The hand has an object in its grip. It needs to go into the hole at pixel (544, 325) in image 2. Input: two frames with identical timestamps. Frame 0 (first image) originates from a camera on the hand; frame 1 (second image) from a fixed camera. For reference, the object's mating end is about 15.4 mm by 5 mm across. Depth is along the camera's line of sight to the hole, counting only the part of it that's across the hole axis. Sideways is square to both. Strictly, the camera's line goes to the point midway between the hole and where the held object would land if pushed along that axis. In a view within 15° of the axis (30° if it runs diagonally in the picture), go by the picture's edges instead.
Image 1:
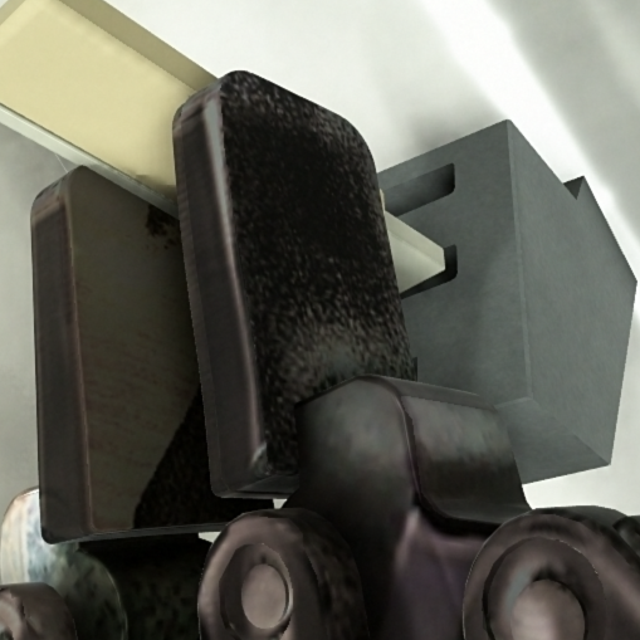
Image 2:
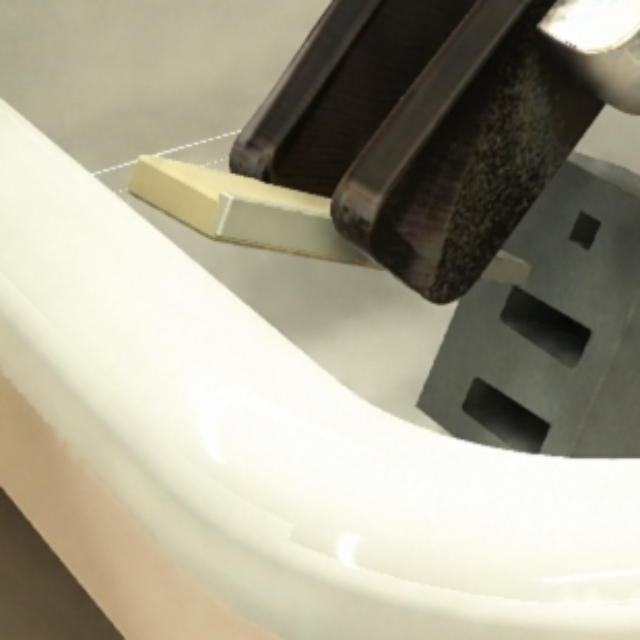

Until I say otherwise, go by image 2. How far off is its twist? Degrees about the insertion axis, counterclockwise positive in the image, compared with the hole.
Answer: +3

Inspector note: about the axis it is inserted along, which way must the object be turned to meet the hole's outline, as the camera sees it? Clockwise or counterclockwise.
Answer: clockwise

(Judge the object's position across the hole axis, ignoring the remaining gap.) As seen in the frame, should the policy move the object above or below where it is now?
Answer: Below

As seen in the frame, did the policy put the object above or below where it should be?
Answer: Above

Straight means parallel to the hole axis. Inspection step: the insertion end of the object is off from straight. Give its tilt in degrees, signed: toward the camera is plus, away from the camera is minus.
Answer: -8°

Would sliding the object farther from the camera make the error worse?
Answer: Yes

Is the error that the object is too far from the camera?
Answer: Yes

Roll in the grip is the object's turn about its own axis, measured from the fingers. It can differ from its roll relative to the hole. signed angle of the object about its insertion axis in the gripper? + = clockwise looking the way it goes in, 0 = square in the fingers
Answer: -3°
